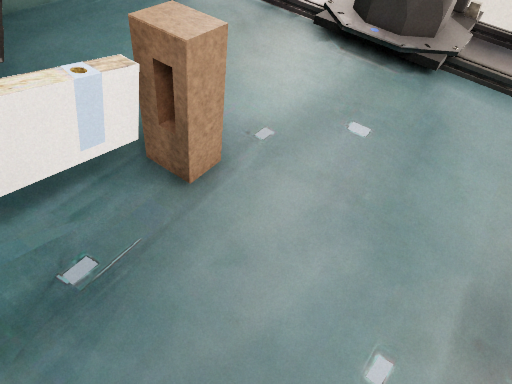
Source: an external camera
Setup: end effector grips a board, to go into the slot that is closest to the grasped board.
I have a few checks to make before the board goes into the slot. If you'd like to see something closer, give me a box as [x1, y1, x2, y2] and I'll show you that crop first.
[0, 0, 290, 290]
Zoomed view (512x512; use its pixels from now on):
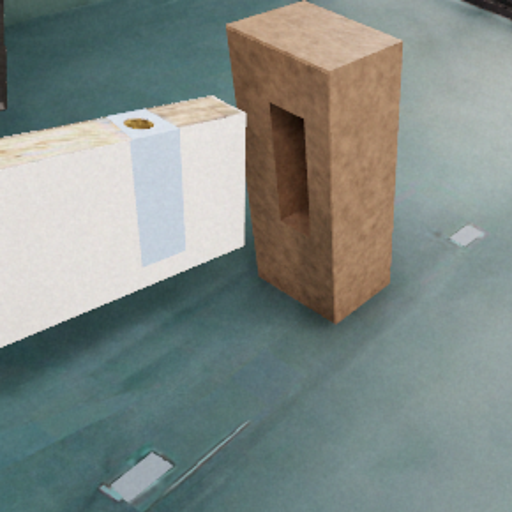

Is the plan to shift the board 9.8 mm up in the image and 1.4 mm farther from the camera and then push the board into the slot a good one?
No. That move goes the wrong way. Tilt the board's back end 7° down in the image and 6° farther from the camera, pivoting on its leading end. Move the board 9.8 mm down in the image and 1.4 mm farther from the camera. Then guide it straight in.
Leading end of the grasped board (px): (229, 174)
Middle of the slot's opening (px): (291, 174)
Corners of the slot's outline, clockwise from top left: (269, 101), (304, 119), (310, 238), (280, 220)
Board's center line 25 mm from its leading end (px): (169, 193)
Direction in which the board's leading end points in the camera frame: [0.55, -0.43, 0.72]
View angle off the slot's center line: 55°
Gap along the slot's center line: 25.2 mm
